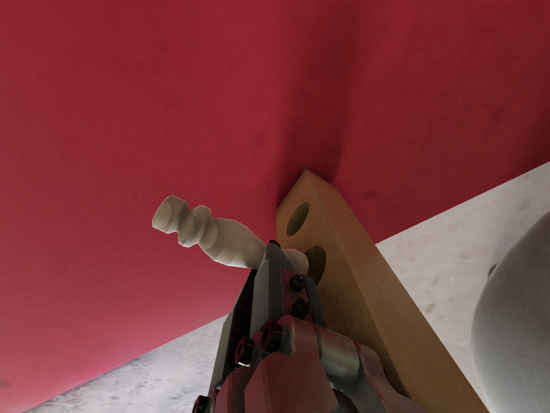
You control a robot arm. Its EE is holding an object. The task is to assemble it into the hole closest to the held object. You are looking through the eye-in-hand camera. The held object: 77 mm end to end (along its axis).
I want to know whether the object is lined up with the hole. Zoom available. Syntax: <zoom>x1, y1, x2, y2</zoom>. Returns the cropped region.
<zoom>140, 120, 410, 390</zoom>
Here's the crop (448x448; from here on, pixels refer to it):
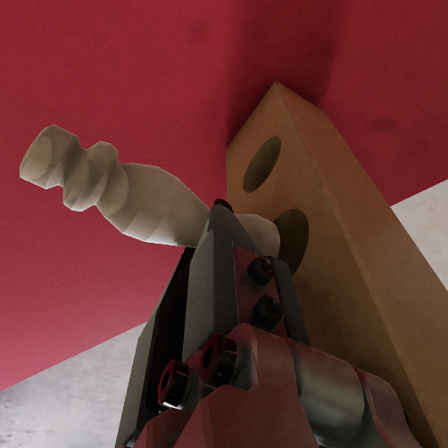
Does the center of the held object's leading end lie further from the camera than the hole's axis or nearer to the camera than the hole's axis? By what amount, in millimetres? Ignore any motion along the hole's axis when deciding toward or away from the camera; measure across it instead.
6.4 mm further
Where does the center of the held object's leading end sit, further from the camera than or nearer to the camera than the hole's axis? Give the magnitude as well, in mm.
6.4 mm further
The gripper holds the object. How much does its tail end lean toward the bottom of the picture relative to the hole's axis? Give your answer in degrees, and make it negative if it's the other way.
-1
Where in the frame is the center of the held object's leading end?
[261, 256]
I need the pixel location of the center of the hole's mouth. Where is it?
[278, 249]
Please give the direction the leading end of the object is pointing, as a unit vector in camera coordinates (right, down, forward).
[0.84, 0.49, 0.25]
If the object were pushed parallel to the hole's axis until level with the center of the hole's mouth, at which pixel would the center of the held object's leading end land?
[264, 258]
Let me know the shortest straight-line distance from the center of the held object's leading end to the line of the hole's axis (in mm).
7.7
